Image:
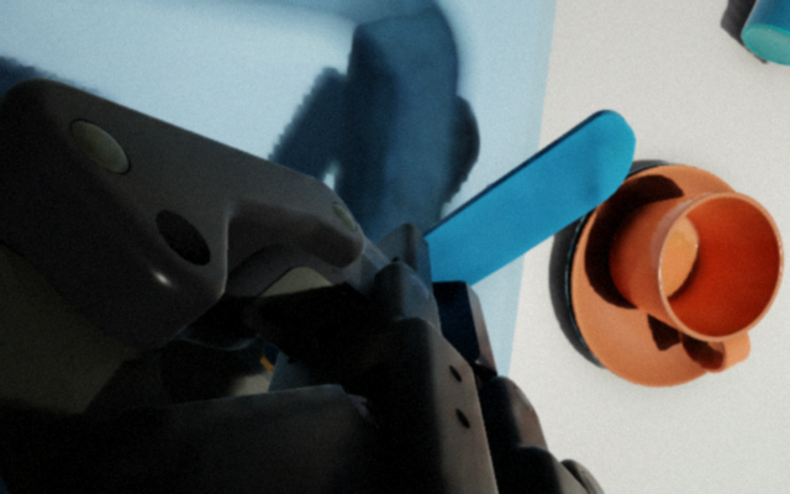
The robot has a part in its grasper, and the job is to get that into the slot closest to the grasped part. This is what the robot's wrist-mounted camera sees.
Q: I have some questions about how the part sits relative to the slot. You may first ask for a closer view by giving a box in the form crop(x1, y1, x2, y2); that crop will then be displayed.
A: crop(180, 310, 340, 470)
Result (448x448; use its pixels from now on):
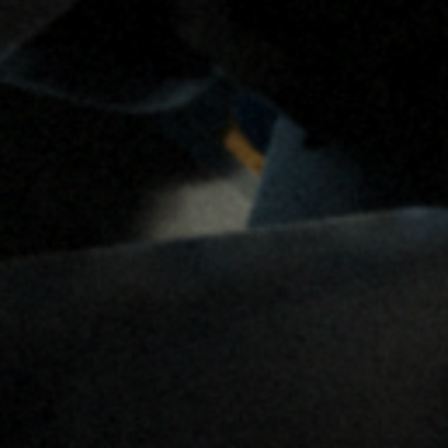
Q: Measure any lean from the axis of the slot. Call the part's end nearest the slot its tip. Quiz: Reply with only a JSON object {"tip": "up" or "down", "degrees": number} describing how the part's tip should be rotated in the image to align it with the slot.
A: {"tip": "down", "degrees": 5}
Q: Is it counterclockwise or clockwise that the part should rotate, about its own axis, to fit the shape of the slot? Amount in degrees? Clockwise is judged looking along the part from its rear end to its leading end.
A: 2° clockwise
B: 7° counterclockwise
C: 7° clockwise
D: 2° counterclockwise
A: C
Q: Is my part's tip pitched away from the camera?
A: Yes.
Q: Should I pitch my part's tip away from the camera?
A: No.
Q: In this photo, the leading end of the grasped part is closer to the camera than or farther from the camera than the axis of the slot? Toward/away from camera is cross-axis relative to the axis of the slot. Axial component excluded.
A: closer
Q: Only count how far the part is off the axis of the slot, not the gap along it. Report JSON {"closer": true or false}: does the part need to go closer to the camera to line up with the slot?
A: {"closer": false}
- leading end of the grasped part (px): [272, 154]
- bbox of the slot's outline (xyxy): [224, 117, 372, 257]
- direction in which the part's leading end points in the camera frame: [-0.74, 0.51, 0.44]
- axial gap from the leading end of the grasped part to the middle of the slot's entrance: 2 mm
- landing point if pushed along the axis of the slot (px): [261, 164]
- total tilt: 7°
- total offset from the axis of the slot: 5 mm
